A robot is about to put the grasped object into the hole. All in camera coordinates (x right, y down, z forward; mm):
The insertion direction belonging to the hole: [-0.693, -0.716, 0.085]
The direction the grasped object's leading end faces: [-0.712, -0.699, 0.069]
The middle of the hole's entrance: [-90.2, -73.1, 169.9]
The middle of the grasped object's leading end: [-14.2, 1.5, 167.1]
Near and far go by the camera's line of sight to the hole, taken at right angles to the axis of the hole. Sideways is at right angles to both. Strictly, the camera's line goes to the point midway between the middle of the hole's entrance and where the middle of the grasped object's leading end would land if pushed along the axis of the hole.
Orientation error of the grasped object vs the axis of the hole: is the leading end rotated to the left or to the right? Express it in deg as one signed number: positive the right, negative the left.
-2

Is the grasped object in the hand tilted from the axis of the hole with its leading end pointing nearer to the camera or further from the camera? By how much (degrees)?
nearer, 1°

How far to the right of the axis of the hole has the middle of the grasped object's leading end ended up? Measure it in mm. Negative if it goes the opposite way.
3.3

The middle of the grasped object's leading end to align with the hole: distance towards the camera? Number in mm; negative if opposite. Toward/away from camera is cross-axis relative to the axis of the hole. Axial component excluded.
6.0
